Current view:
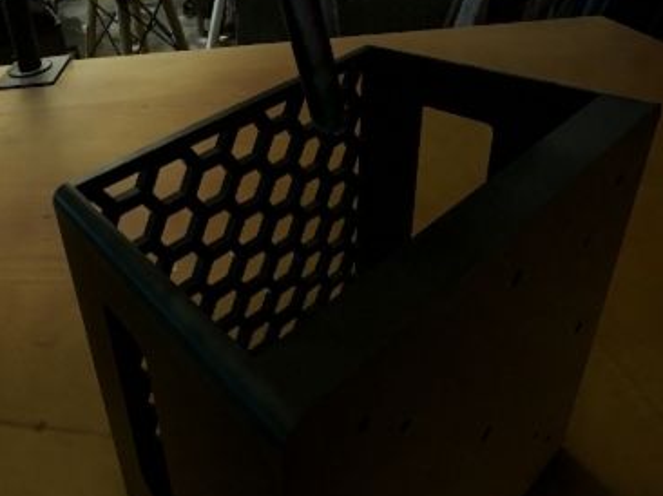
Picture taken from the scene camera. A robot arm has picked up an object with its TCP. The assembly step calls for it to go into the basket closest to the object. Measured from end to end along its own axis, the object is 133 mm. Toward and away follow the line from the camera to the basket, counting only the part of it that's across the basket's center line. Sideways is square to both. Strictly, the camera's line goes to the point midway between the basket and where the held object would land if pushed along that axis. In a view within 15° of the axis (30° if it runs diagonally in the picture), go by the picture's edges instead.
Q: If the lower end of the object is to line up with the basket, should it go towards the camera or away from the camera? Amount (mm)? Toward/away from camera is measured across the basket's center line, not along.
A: towards, 4.1 mm

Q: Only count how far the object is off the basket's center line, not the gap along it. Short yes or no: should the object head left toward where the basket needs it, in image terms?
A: No

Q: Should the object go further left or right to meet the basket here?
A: right

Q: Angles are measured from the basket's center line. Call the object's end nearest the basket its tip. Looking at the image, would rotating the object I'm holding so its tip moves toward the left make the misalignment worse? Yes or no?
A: No

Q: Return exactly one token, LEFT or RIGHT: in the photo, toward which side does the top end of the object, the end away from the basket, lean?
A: LEFT

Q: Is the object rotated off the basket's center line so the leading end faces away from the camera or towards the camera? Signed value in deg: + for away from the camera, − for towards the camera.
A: +9

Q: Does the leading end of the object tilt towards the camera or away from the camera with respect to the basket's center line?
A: away
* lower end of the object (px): [330, 125]
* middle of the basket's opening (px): [336, 141]
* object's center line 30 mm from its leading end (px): [306, 27]
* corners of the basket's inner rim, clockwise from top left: [72, 187], [371, 47], [601, 94], [253, 360]
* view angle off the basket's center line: 60°
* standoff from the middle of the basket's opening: 2.4 mm
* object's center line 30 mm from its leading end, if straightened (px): [331, 16]
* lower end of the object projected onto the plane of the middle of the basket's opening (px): [330, 133]
